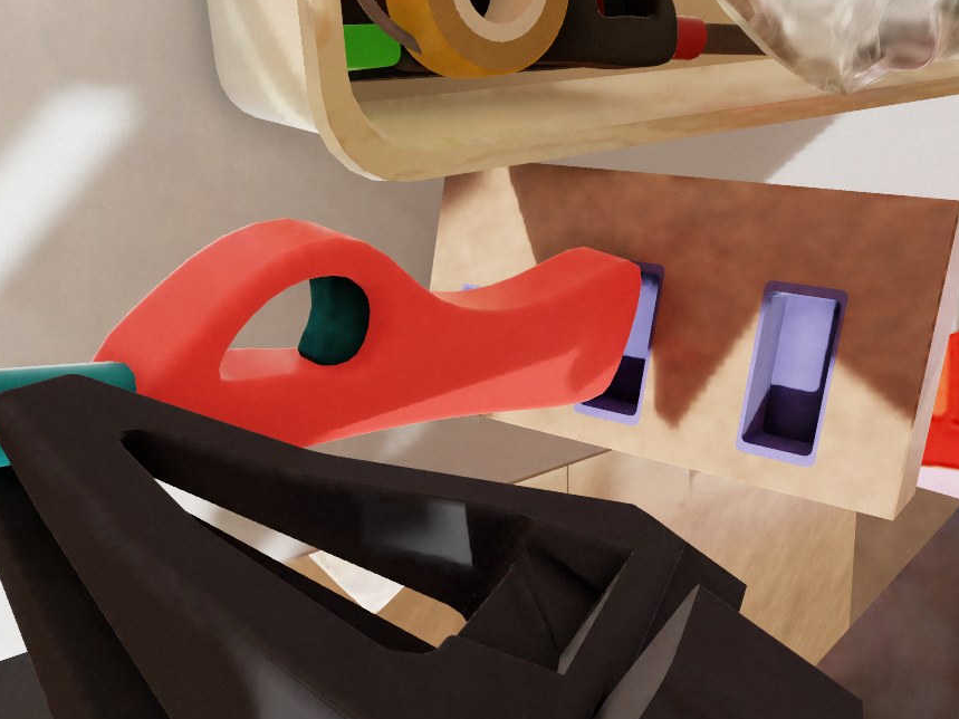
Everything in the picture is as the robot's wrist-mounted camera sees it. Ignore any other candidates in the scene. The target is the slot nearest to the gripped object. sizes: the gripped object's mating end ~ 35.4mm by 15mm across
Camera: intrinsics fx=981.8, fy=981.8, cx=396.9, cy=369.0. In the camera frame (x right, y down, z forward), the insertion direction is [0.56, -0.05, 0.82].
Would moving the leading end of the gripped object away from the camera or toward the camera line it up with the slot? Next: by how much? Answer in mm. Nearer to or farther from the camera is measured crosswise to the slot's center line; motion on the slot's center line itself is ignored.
toward, 0.2 mm

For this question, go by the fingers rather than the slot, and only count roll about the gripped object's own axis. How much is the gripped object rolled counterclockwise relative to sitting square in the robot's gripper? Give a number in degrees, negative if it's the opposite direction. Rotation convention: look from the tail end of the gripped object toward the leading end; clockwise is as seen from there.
16

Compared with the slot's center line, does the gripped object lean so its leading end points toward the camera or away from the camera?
toward

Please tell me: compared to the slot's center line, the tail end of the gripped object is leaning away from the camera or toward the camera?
away

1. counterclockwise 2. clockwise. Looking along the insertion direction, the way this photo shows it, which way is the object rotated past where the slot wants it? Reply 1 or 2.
2

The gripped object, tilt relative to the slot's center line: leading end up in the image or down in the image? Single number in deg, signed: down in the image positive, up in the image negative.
-1

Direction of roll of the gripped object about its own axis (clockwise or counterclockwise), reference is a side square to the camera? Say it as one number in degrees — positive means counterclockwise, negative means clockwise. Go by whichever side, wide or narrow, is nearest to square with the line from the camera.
-22

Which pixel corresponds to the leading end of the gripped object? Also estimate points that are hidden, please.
(606, 322)

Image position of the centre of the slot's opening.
(617, 340)

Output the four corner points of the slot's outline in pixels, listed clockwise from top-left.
(599, 265), (660, 274), (635, 417), (577, 403)

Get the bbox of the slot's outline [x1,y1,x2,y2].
[577, 265, 660, 417]

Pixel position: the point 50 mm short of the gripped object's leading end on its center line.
(496, 329)

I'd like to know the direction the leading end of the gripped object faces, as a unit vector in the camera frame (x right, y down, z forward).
[0.63, -0.07, 0.77]

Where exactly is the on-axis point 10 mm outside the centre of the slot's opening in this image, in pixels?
(602, 342)

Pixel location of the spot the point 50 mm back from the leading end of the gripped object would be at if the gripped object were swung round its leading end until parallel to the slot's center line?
(514, 325)

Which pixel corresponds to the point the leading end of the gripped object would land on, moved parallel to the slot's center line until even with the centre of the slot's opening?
(615, 321)
